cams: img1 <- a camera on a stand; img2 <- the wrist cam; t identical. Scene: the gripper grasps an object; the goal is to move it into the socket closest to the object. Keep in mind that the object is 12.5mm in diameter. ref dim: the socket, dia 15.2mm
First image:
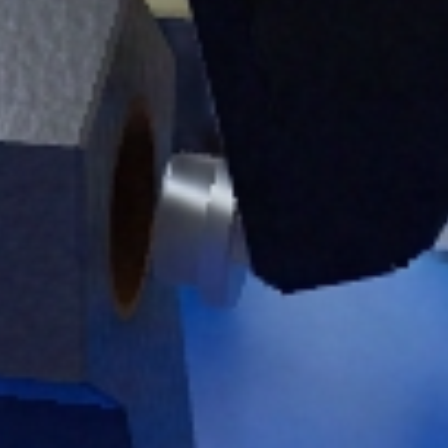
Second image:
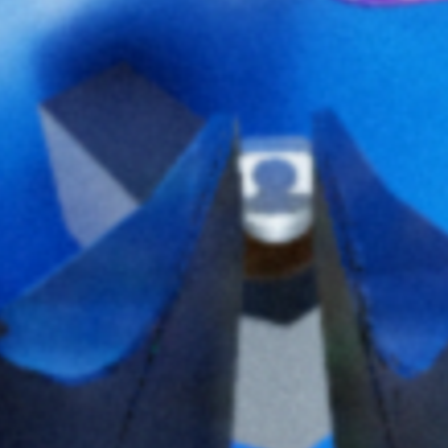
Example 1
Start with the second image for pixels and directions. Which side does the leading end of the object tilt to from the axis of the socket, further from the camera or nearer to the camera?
nearer
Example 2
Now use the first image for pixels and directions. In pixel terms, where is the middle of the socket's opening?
(133, 208)
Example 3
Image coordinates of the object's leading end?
(166, 216)
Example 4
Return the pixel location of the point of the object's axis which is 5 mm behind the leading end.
(229, 227)
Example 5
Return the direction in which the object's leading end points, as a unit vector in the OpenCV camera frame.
[-0.97, -0.20, 0.14]
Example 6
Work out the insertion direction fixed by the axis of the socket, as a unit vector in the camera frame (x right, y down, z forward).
[-0.98, -0.12, 0.16]
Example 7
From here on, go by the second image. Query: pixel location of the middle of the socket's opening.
(266, 236)
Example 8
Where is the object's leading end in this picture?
(277, 220)
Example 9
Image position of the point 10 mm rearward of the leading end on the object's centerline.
(274, 164)
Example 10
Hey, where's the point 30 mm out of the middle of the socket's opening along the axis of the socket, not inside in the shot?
(254, 72)
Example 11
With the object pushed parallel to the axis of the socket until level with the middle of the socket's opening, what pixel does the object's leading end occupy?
(277, 235)
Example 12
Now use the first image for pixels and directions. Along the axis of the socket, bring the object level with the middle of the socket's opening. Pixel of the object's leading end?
(128, 212)
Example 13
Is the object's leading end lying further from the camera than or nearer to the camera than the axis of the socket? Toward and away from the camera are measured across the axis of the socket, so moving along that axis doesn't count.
nearer
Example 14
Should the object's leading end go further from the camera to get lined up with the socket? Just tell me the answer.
yes
